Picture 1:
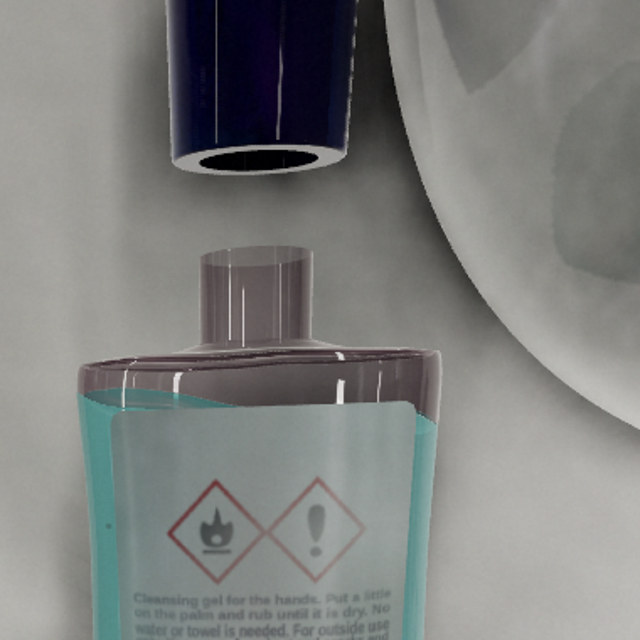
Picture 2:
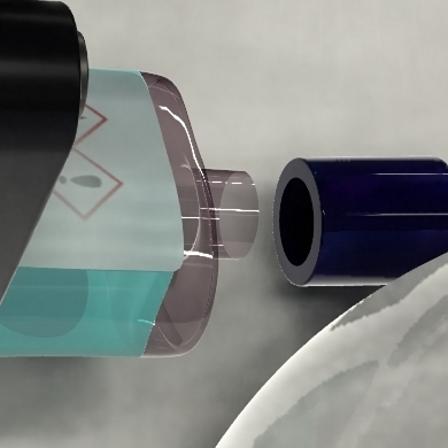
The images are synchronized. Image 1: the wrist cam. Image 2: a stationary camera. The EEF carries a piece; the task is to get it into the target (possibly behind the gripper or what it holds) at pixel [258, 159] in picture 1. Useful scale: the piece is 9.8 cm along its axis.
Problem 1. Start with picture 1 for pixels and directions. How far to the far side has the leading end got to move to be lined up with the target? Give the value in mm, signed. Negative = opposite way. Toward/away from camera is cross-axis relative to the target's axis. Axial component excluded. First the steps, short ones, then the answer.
Picture 1: leading end at (255, 256), target at (258, 159)
Picture 2: leading end at (238, 214), target at (296, 221)
Let g be the gap along the axis, d the offset away from picture 1's camera, and s the offset to the right in picture 1
s ≈ -0.3 mm
In picture 1 it looks 10.8 mm out along the axis: 0.99 g + 0.16 d = 10.8
In picture 2 it looks -1.3 mm across the axis (down is positive): 0.61 d + 0.79 s = -1.3
Solving: g = 11.2 mm, d = -1.7 mm
Answer: 1.7
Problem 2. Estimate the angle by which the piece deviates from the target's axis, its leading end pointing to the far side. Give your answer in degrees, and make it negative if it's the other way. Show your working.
If it were straight, the piece would be seen about 86° from end-on
It's seen about 81° from end-on
Its rear end leans 86 - 81 = 5° to the near side, so its leading end points to the far side
Answer: 5
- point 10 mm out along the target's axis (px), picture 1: (257, 247)
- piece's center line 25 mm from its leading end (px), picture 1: (255, 451)
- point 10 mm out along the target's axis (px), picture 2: (242, 222)
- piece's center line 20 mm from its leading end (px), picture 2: (126, 210)
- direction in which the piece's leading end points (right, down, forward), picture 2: [0.89, 0.04, 0.46]
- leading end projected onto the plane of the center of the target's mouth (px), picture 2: (299, 213)
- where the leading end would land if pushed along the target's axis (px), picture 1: (255, 157)
